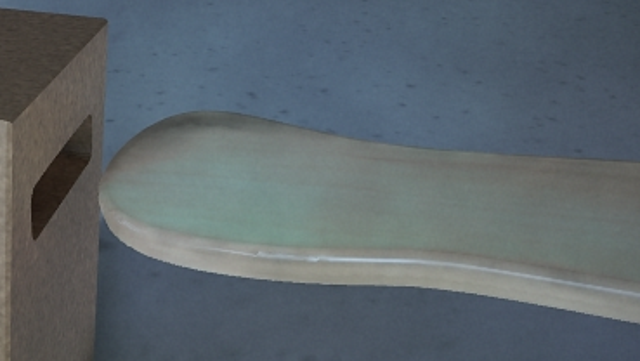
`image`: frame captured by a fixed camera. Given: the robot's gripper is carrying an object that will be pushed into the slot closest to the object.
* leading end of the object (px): [114, 169]
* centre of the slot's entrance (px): [64, 171]
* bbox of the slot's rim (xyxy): [31, 116, 92, 239]
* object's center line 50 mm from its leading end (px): [495, 208]
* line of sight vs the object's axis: 63.2 degrees
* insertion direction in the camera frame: [-0.96, -0.12, 0.24]
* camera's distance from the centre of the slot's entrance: 14.5 cm
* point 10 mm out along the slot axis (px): [135, 181]
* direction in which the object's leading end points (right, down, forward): [-0.87, -0.07, 0.49]
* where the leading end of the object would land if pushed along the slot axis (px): [70, 163]
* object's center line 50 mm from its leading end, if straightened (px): [492, 221]
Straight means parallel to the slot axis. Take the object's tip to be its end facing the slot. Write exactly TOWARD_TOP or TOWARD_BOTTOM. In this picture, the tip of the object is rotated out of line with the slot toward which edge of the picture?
TOWARD_BOTTOM
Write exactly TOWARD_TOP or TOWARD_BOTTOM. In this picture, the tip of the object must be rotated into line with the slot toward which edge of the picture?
TOWARD_TOP
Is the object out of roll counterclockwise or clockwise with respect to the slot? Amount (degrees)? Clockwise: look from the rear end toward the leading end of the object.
counterclockwise, 14.5 degrees
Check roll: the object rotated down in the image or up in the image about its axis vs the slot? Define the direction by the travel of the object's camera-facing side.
down
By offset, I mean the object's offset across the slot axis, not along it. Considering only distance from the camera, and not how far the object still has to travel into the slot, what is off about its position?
It is too far from the camera
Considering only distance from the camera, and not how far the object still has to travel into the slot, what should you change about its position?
Move it closer to the camera
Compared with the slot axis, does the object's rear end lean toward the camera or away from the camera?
toward
